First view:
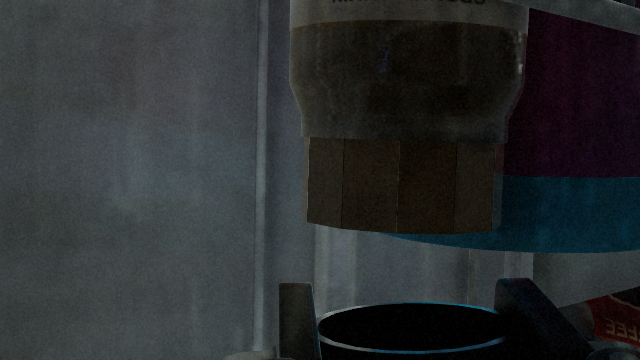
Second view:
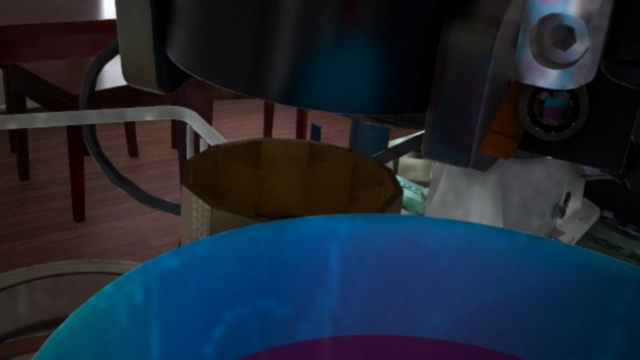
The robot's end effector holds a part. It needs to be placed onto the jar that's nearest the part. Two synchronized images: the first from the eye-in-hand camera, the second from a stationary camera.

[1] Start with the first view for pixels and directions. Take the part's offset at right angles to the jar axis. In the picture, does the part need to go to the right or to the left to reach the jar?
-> It needs to go to the left.

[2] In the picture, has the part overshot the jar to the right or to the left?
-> It has overshot to the right.

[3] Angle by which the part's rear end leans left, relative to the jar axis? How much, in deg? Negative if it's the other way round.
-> -4

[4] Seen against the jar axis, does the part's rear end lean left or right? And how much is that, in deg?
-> 4 degrees right

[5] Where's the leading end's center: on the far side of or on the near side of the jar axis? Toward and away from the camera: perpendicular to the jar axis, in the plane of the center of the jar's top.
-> Far side

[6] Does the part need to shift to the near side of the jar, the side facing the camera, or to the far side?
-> near

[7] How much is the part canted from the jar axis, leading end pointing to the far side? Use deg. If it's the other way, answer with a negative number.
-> +1
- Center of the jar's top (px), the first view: (400, 221)
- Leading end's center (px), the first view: (412, 324)
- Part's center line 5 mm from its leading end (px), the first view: (413, 348)
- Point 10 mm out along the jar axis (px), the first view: (398, 273)
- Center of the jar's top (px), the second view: (293, 175)
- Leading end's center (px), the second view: (314, 64)
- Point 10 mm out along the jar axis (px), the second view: (297, 120)
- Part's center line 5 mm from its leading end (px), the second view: (319, 31)
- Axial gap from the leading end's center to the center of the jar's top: 22 mm
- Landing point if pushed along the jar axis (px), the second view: (303, 198)
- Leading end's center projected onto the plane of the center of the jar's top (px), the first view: (417, 217)
